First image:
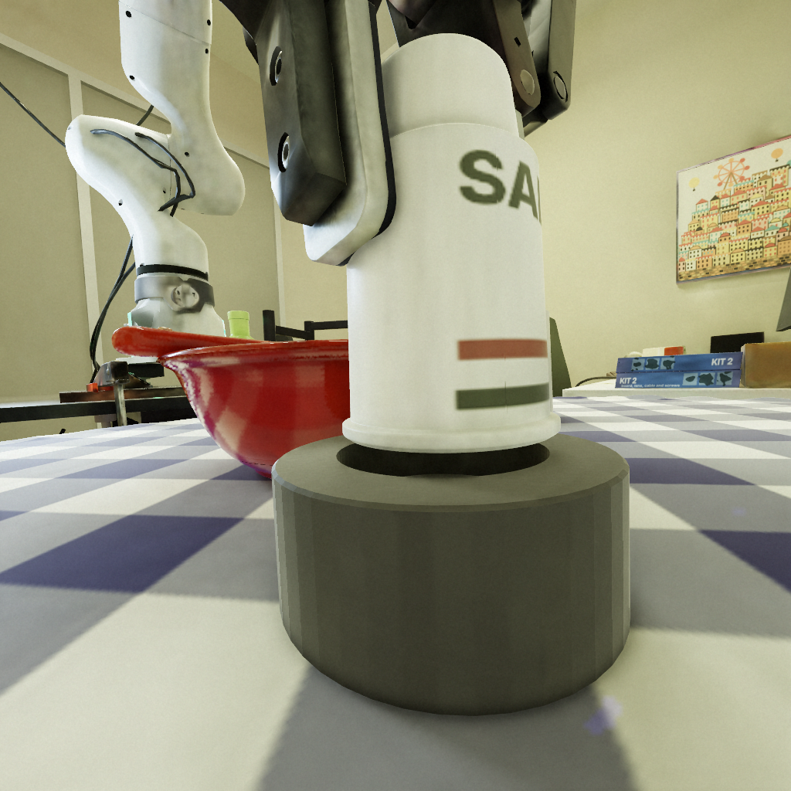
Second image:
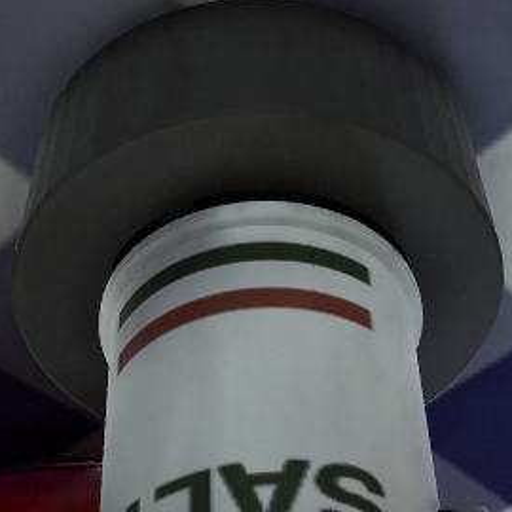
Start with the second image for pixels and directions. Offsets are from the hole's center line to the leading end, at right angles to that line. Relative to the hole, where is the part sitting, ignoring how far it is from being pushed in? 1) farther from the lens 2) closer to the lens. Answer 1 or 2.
2
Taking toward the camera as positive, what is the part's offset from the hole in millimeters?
3 mm
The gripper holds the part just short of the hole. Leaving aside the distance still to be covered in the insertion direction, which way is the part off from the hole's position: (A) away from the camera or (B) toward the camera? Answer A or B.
B
